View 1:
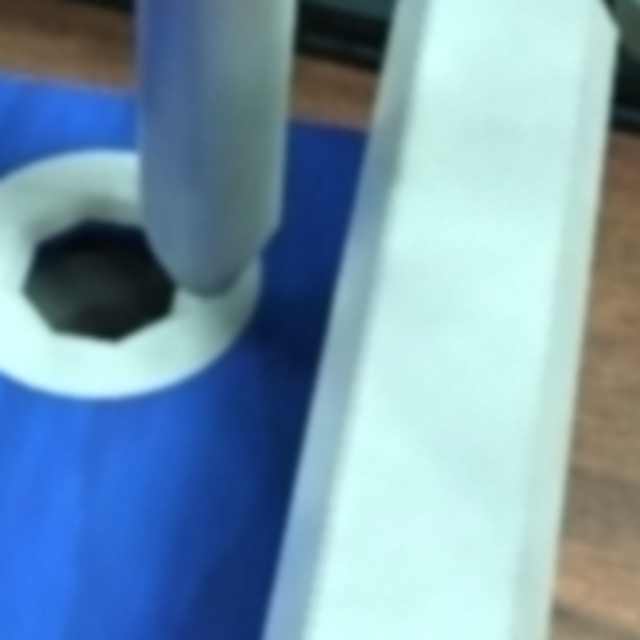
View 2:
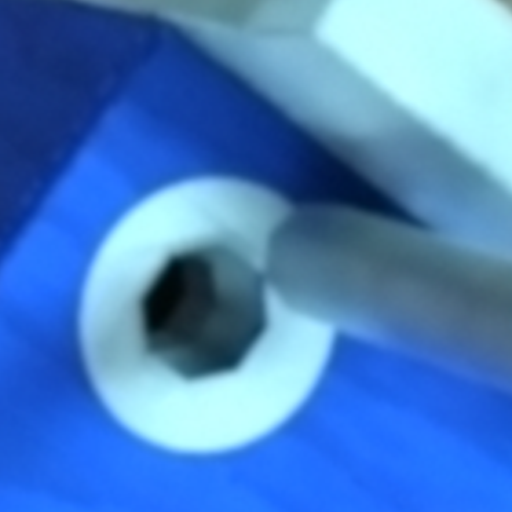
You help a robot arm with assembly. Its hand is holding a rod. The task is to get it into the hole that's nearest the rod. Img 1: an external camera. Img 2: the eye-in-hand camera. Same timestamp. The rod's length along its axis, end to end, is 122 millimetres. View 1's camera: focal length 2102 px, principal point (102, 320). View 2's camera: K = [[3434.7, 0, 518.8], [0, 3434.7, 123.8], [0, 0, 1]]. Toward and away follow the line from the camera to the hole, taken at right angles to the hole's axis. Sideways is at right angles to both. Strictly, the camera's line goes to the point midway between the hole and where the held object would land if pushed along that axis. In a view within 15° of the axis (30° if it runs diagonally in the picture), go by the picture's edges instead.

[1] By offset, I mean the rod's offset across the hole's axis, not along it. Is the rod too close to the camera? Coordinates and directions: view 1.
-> Yes.
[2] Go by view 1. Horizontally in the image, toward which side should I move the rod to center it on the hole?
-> The left.
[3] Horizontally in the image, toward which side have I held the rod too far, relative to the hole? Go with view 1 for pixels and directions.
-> The right.
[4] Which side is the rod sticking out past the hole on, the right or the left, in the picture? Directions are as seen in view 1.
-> right
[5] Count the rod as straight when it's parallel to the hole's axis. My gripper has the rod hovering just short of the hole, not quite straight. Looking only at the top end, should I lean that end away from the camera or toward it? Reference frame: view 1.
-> Toward the camera.
